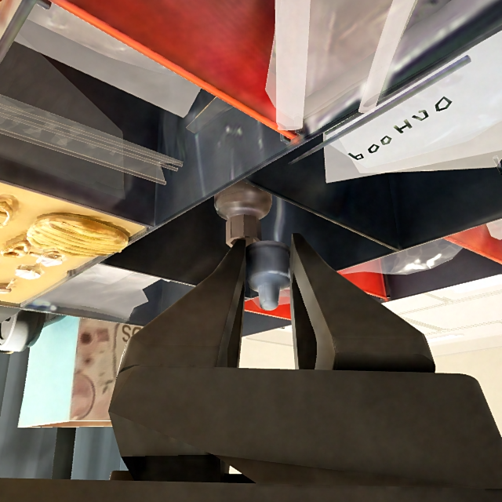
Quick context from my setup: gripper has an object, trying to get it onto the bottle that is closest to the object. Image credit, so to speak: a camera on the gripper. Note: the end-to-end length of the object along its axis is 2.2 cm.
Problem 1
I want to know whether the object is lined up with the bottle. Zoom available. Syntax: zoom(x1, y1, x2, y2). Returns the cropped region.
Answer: zoom(190, 220, 330, 360)
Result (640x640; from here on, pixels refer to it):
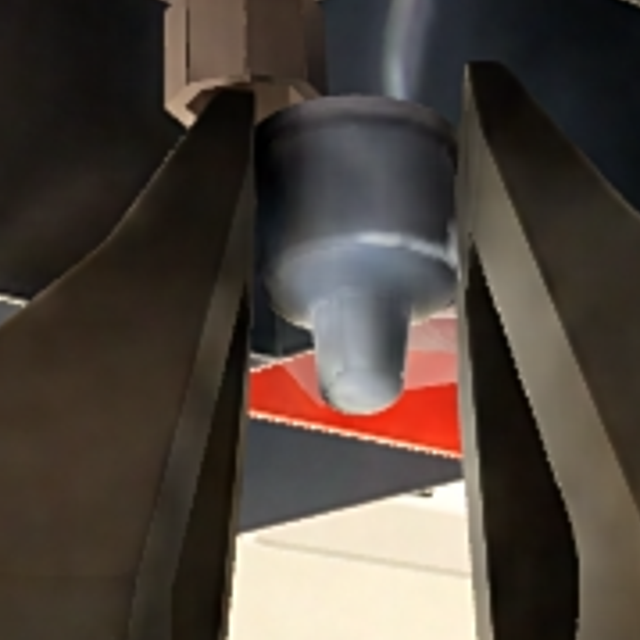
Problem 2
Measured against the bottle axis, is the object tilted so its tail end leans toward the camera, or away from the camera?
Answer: Toward
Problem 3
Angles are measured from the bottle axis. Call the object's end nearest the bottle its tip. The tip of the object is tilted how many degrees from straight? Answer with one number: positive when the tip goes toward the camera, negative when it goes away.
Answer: -8°
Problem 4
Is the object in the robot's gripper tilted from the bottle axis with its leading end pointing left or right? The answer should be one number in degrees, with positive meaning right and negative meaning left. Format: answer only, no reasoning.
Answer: 1
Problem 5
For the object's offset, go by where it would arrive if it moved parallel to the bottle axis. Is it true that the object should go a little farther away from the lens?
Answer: No
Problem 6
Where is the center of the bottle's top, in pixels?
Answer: [247, 105]
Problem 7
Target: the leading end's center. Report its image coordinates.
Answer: [352, 146]
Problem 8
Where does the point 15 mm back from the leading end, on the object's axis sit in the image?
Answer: [358, 317]
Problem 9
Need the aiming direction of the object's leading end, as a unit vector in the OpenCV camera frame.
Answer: [-0.01, -0.86, 0.50]
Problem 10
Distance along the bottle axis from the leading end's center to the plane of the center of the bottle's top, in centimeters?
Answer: 0.3 cm
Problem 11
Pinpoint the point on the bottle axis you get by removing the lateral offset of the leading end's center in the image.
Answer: [248, 143]
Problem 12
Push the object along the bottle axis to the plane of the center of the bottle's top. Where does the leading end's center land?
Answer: [350, 108]
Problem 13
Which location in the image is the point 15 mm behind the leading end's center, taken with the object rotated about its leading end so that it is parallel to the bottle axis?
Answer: [361, 328]
